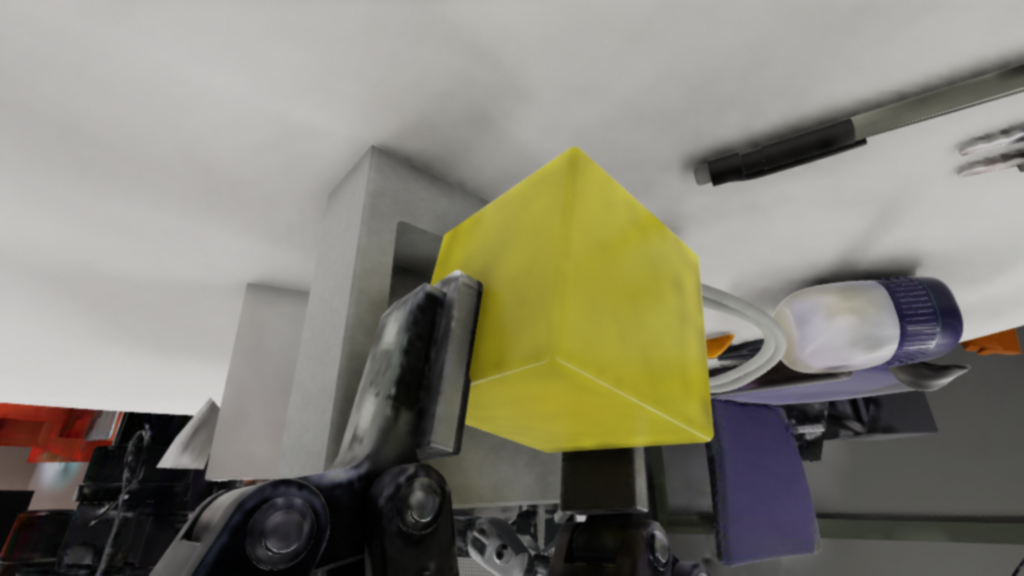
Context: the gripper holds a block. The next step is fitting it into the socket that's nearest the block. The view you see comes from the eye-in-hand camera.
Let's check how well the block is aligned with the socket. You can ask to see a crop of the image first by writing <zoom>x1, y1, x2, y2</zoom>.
<zoom>240, 36, 780, 576</zoom>
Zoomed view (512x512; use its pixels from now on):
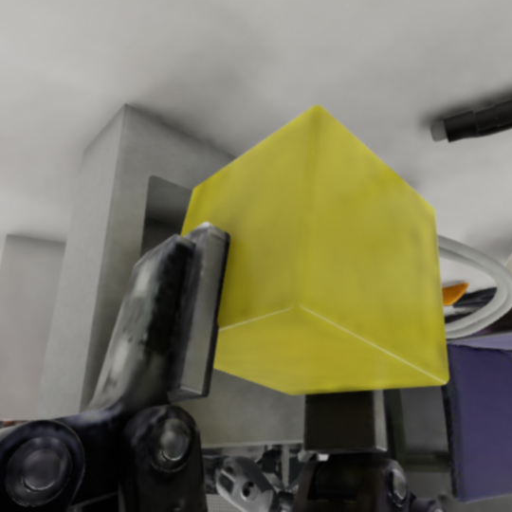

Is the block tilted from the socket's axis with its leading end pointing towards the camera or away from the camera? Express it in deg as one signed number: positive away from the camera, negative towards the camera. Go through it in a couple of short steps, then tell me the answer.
If it were straight, the block would be seen about 42° from end-on
It's seen about 42° from end-on
Its back end leans 42 - 42 = 0°
Answer: 0

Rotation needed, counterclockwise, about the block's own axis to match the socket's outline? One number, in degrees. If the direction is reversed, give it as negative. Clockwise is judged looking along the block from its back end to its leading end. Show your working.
Across its leading end, its midline runs from (227,374) to (253,224)
Matched to the socket, that would run from (241,377) to (242,218)
So it's rolled about 12° clockwise
Answer: 12

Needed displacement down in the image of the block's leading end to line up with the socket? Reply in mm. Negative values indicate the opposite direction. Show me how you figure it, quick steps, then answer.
Leading end at (241,292), socket at (209,262)
Gap along the axis ≈ 18.7 mm
Pushed straight in, it lands at (205,303)
Its miss has a component of 37.1 px down in the image
Scale that way ≈ 2.97 px/mm
Offset = 37.1 / 2.97 = 12.5 mm
Answer: -12.5

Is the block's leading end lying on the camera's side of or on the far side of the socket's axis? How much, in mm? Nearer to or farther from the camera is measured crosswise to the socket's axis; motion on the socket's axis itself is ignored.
7.8 mm to the camera's side

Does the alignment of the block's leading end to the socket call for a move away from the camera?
Yes

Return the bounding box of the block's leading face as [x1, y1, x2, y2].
[146, 186, 305, 396]

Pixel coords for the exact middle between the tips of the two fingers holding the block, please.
(278,275)

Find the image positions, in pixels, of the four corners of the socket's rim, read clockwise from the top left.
(149,173), (264,218), (265,344), (132,325)

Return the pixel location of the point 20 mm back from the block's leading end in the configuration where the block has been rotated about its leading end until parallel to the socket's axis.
(289,276)

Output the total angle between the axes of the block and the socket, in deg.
0
